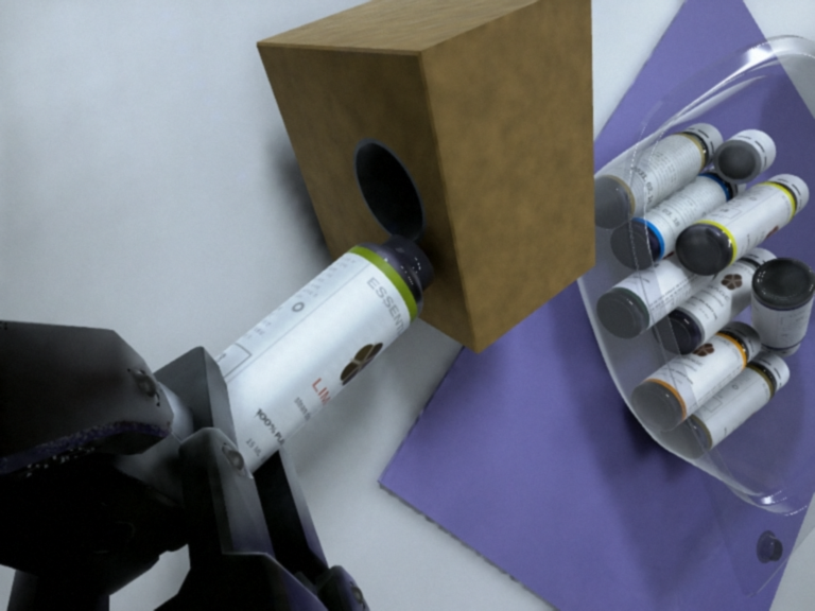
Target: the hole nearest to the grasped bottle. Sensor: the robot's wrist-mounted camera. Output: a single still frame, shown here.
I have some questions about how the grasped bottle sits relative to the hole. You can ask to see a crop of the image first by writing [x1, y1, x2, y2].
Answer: [160, 0, 620, 460]
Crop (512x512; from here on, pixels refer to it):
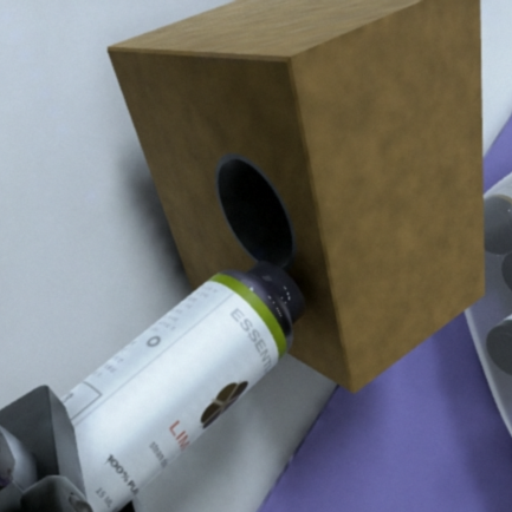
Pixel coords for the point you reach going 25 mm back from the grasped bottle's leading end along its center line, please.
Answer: (200, 358)
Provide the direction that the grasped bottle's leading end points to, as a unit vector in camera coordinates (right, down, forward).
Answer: [0.68, -0.62, 0.40]
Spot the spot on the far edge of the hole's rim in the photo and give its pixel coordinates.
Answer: (233, 231)
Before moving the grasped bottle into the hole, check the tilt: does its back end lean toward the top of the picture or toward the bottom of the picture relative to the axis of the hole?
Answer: Down
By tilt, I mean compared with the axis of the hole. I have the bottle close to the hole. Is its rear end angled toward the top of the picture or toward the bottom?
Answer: Bottom
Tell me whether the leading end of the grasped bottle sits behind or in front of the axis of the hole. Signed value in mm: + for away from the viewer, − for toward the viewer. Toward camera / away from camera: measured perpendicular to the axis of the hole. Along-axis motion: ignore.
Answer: -0.5
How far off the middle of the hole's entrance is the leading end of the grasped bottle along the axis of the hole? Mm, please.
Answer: 3.9 mm
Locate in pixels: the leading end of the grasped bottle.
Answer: (279, 289)
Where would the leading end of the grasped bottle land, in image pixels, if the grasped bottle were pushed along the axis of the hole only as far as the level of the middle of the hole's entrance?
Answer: (292, 281)
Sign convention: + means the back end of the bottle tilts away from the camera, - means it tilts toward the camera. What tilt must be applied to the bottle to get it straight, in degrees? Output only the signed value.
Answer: +2
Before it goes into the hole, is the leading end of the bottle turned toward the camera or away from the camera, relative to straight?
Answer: away
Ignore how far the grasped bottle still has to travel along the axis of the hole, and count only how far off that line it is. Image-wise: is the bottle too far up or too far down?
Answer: Too far down
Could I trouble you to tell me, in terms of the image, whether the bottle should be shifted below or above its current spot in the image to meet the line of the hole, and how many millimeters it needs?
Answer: Above, 17.4 mm
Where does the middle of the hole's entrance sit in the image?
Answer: (253, 215)
